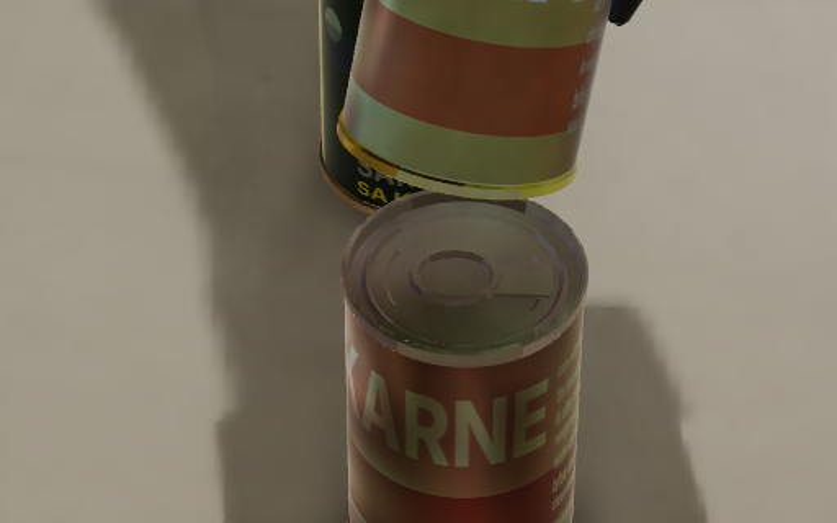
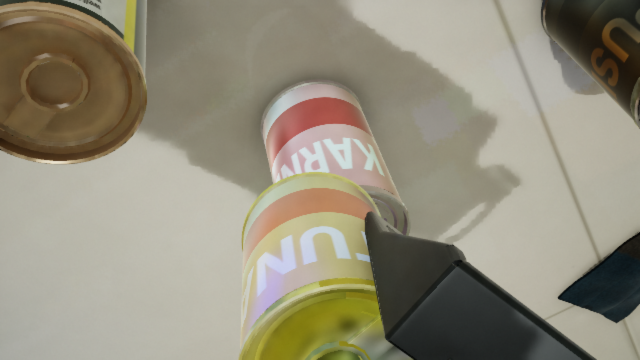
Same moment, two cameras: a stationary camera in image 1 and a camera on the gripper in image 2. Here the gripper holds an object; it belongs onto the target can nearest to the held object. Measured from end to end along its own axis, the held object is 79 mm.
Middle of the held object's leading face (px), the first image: (457, 149)
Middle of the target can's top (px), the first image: (464, 267)
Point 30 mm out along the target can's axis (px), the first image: (466, 163)
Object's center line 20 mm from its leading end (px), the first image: (473, 65)
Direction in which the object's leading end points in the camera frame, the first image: [-0.17, 0.90, 0.40]
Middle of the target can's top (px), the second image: (349, 238)
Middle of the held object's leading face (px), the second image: (313, 237)
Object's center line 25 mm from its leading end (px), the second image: (319, 271)
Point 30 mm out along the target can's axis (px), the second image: (367, 296)
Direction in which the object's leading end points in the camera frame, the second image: [-0.10, -0.37, 0.92]
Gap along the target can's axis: 12.0 mm
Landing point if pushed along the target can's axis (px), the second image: (307, 215)
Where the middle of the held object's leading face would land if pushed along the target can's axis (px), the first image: (456, 190)

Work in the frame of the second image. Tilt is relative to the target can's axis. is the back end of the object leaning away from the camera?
no

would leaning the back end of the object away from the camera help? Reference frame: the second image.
yes

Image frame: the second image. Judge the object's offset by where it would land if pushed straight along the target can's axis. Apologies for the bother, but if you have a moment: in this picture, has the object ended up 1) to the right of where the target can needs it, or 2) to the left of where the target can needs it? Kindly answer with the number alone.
2

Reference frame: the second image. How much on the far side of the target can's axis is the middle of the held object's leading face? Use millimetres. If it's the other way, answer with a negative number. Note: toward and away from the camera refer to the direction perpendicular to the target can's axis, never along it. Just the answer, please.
-20.8

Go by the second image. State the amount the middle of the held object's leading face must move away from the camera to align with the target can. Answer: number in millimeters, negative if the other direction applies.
20.8
